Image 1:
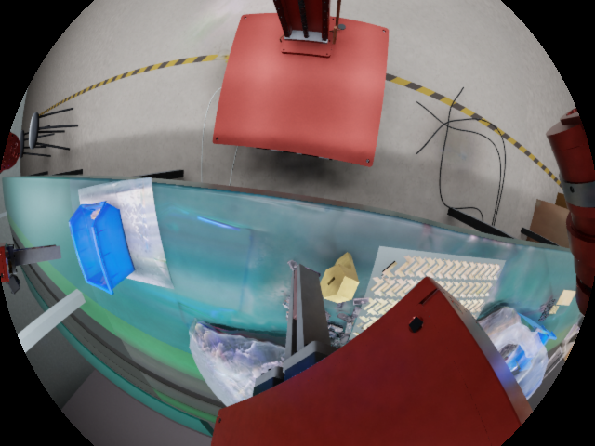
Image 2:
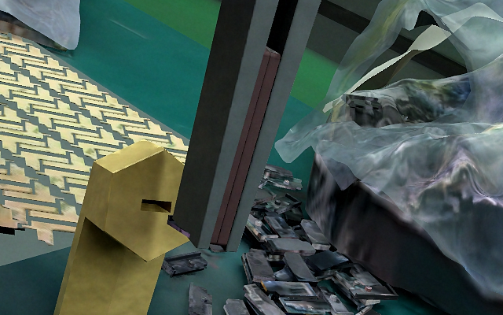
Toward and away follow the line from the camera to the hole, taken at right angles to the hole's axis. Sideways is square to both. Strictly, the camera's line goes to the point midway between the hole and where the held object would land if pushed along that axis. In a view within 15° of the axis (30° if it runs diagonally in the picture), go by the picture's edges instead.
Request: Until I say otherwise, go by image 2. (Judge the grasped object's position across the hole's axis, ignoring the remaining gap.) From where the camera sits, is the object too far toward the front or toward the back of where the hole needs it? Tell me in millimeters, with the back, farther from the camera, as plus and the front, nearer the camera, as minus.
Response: +2.7 mm
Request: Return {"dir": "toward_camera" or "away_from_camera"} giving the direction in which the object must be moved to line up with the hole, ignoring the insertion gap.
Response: {"dir": "toward_camera"}
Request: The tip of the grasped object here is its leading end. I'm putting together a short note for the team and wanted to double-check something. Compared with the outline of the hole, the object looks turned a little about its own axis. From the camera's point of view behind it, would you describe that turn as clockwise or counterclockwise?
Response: Counterclockwise
